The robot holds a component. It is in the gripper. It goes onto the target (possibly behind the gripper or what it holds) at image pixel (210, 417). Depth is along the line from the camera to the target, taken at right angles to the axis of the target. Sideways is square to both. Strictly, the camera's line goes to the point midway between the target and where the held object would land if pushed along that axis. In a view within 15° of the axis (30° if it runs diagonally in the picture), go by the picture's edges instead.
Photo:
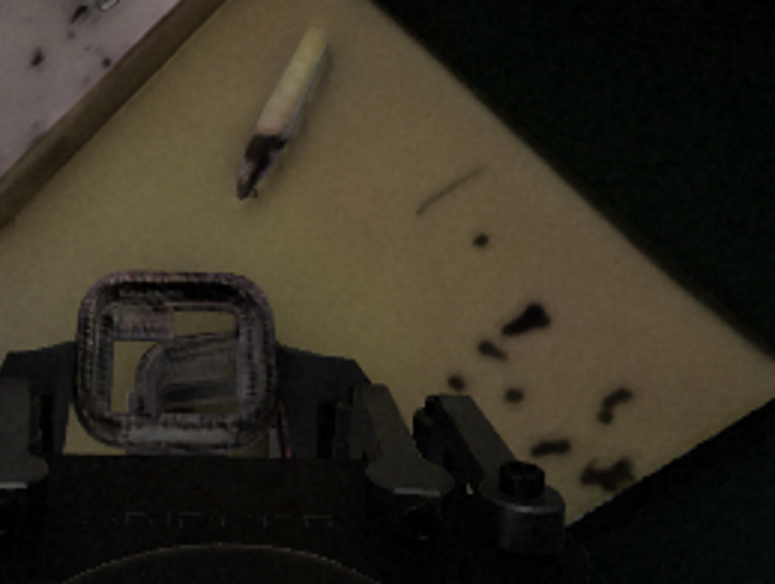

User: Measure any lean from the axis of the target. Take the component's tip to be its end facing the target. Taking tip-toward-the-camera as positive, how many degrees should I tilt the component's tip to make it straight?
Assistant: 8 degrees
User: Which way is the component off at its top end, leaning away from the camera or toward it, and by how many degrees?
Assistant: Toward the camera, 8°
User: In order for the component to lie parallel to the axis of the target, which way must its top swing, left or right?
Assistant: left
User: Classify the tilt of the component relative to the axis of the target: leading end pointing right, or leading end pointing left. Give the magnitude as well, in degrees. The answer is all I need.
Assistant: left, 14 degrees
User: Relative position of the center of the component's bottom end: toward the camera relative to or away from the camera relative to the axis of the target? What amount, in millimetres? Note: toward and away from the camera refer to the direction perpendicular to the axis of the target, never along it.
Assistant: away, 11.5 mm
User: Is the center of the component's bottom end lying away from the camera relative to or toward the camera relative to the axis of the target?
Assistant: away
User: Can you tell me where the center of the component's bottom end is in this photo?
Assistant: (175, 365)
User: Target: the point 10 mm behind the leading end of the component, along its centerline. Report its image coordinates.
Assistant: (176, 347)
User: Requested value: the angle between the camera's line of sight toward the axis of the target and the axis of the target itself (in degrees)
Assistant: 25 degrees
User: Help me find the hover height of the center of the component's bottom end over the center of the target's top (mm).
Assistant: 10.8 mm
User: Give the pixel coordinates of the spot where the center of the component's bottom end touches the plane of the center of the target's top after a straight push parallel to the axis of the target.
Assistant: (184, 383)
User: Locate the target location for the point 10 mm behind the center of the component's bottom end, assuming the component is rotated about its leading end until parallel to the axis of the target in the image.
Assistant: (165, 347)
